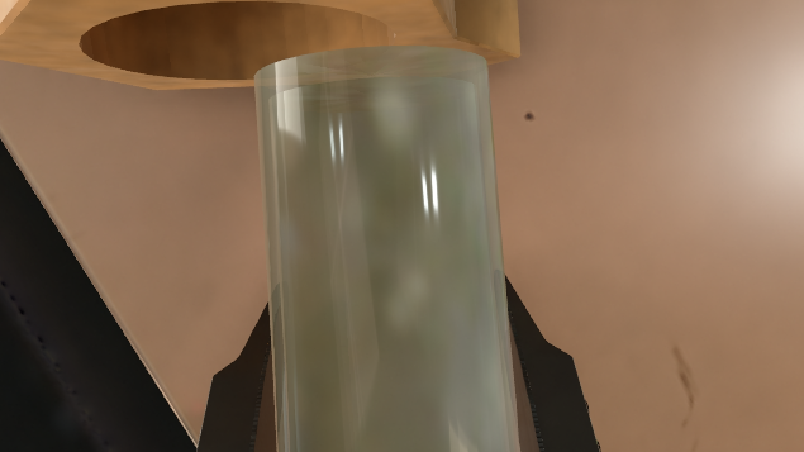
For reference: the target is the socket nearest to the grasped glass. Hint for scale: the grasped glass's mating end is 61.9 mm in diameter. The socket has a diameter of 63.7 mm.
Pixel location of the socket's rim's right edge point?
[394, 42]
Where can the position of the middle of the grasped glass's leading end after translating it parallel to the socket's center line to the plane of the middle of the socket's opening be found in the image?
[370, 62]
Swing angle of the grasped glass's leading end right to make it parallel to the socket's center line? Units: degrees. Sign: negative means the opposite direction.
-1.2
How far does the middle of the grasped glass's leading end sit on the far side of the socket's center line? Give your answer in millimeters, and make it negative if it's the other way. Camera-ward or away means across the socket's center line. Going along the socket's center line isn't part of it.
19.6
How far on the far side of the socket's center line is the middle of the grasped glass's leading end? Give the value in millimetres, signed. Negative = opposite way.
19.6
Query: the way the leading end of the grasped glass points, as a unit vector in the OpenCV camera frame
[-0.07, -0.99, -0.09]
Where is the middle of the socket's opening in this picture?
[249, 50]
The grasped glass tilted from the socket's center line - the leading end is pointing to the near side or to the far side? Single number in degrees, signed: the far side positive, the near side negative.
0.5
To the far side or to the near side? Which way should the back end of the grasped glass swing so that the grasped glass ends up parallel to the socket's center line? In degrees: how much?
Far side, 0.5 degrees
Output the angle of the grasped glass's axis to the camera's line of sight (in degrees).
79.0 degrees
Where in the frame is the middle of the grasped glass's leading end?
[372, 75]
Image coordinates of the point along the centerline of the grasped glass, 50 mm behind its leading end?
[385, 263]
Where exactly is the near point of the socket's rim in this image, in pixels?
[219, 1]
